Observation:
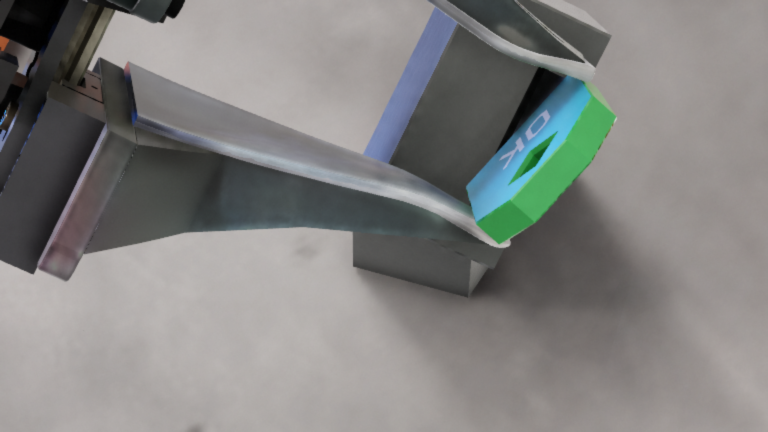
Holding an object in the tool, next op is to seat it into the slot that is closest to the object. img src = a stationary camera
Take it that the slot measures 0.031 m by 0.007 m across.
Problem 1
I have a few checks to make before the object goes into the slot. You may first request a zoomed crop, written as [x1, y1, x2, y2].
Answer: [350, 0, 680, 330]
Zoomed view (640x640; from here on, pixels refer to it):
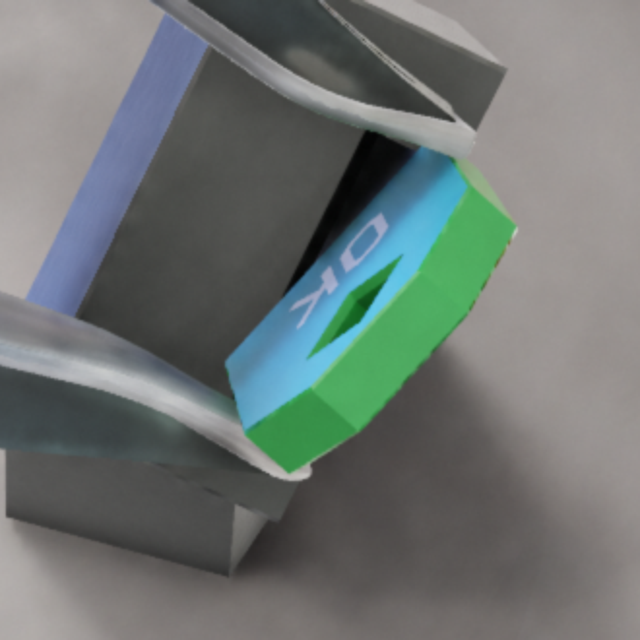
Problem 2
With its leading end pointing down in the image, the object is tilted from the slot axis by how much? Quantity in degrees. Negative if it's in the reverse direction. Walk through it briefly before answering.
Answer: Leading end at [351, 267]
30 mm back along its center line: [379, 329]
If it were straight, that would be at [403, 339]
The difference has a component of 10.4 px up in the image
At about 10.94 px/mm, that's 10.4 / 10.94 = 1.0 mm
Its rear end leans asin(1.0 / 30) = 2° that way, so its leading end points down in the image
Answer: 2
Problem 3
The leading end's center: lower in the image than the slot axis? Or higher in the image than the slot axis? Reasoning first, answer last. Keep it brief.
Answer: Leading end at [351, 267], slot at [328, 278]
Gap along the axis ≈ 28.2 mm
Pushed straight in, it lands at [308, 208]
Its miss has a component of 70.6 px up in the image
Scale that way ≈ 9.66 px/mm
Offset = 70.6 / 9.66 = 7.3 mm
Answer: higher
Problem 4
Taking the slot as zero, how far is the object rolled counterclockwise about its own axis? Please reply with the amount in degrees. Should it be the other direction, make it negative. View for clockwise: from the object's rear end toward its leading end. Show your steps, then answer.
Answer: Across its leading end, its midline runs from [246, 383] to [458, 151]
Matched to the slot, that would run from [281, 406] to [422, 127]
So it's rolled about 16° clockwise
Answer: -16
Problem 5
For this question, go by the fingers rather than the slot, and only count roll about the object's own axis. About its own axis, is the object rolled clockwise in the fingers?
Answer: yes
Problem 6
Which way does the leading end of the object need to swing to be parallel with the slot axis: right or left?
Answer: left
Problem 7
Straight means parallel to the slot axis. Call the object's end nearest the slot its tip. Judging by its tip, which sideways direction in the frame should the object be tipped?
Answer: Left
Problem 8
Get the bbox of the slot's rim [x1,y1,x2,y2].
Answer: [230, 127, 428, 427]
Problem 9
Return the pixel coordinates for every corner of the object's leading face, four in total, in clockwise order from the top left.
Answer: [435, 130], [481, 171], [269, 403], [222, 362]
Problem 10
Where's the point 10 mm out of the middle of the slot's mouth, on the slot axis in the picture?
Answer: [343, 300]
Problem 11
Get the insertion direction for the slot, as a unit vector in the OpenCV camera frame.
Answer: [-0.10, -0.24, 0.97]
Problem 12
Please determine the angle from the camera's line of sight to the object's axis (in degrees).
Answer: 12
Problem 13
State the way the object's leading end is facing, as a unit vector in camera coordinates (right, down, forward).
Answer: [-0.02, -0.21, 0.98]
